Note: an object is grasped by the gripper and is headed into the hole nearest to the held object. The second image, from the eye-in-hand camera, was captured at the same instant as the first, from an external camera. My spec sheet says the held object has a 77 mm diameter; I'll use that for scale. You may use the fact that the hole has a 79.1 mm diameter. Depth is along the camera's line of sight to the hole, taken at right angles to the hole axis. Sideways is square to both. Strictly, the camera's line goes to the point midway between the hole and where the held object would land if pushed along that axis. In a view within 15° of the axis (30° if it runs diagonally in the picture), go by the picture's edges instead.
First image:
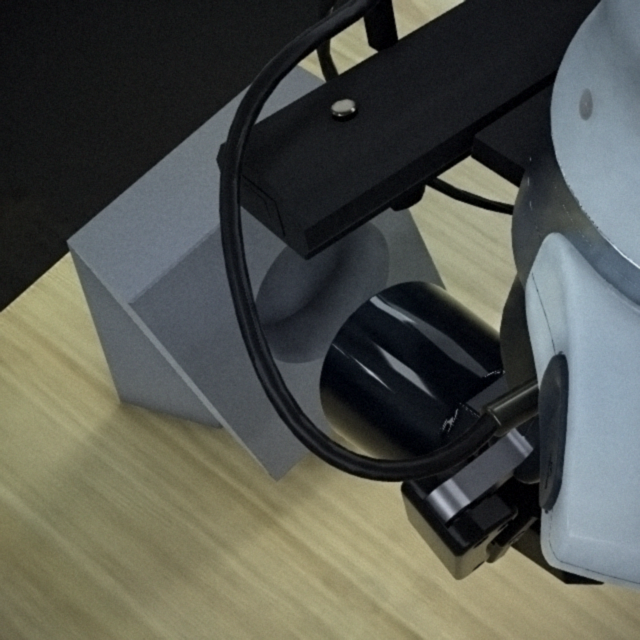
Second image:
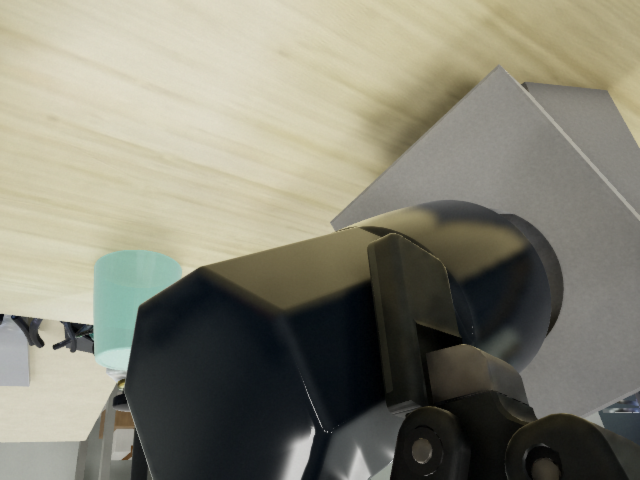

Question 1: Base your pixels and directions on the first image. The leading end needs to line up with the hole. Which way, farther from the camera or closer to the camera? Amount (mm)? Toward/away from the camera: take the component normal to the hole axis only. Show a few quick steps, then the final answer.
The first image: leading end at (392, 362), hole at (323, 291)
The second image: leading end at (448, 295), hole at (480, 284)
Let g be the gap along the axis, d the offset away from the first image's camera, and s the offset downward in the first image
s ≈ 5.2 mm
In the first image it looks 42.5 mm out along the axis: 0.75 g + 0.66 d = 42.5
In the second image it looks 3.2 mm across the axis (down is positive): -0.75 d - 0.66 s = 3.2
Solving: g = 64.4 mm, d = -8.8 mm
Final answer: 8.8 mm farther

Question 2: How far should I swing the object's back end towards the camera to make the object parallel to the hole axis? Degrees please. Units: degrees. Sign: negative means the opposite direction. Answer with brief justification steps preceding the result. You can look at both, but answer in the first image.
Leading end at (392, 362)
50 mm back along its center line: (467, 416)
If it were straight, that would be at (470, 426)
The difference has a component of 7.6 px closer to the camera
At about 1.32 px/mm, that's 7.6 / 1.32 = 5.8 mm
Its back end leans asin(5.8 / 50) = 7° that way, so its leading end points farther from the camera
Final answer: -7

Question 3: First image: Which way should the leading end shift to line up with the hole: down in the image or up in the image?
Up

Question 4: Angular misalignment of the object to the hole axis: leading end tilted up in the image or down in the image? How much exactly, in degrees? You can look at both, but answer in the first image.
3 degrees down

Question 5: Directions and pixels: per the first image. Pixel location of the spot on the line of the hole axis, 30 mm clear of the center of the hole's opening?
(362, 322)

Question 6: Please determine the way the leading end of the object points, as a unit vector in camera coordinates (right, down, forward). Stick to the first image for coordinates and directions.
[-0.55, -0.40, 0.73]

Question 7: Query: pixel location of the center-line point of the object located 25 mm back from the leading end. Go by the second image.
(424, 307)

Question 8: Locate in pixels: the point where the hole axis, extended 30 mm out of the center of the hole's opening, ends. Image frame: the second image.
(457, 286)

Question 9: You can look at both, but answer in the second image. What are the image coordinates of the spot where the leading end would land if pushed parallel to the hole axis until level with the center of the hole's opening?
(500, 289)

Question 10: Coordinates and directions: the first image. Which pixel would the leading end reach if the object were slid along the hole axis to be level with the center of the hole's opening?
(307, 292)

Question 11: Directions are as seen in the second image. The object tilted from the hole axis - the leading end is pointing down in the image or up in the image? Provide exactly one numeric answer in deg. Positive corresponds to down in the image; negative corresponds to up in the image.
-7
